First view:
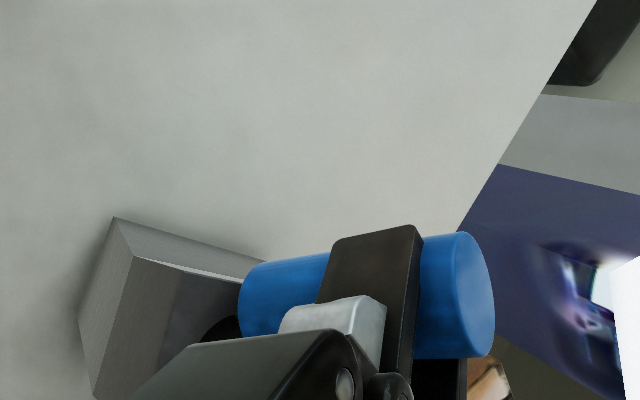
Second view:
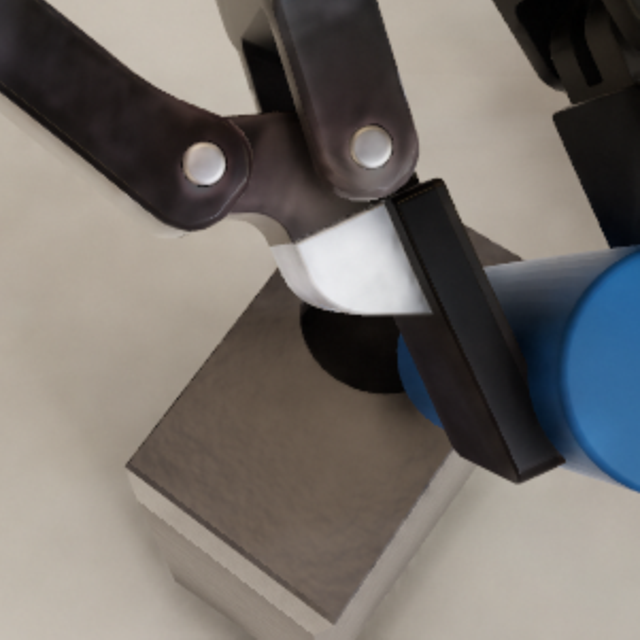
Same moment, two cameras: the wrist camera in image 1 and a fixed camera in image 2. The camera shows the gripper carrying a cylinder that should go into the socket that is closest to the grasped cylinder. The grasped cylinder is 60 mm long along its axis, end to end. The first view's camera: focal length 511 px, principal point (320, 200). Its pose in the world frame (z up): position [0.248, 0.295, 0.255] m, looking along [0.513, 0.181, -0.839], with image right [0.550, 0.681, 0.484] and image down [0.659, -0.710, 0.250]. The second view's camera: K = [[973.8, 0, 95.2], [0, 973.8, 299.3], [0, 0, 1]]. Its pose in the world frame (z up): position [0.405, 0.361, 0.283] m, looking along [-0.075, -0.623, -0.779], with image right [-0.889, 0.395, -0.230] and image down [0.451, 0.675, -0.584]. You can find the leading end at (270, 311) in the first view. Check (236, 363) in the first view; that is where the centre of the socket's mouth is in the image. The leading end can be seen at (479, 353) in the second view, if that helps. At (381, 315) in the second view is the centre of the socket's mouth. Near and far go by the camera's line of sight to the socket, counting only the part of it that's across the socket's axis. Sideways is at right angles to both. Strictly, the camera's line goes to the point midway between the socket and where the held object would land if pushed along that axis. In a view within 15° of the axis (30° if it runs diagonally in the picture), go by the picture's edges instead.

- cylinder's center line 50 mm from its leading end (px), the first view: (434, 296)
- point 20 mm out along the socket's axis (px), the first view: (276, 383)
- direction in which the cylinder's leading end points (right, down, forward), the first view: [-0.84, 0.18, 0.52]
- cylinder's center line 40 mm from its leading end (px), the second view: (598, 363)
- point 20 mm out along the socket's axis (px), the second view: (401, 273)
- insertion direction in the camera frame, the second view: [0.11, 0.37, 0.92]
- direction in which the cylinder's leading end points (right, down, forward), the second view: [0.01, 0.02, 1.00]
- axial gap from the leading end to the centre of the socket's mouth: 9.6 mm
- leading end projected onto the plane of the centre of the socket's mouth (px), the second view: (466, 369)
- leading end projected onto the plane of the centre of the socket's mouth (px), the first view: (251, 304)

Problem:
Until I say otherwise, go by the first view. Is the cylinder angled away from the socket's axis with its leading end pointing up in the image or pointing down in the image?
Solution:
down

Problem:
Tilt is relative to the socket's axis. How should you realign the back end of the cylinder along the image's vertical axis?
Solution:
Tilt it down

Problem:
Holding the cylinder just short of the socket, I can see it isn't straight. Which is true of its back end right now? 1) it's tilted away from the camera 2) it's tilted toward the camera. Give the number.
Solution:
1

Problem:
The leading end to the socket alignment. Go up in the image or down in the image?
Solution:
down

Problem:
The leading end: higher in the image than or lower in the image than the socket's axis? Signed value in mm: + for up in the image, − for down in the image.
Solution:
17.2
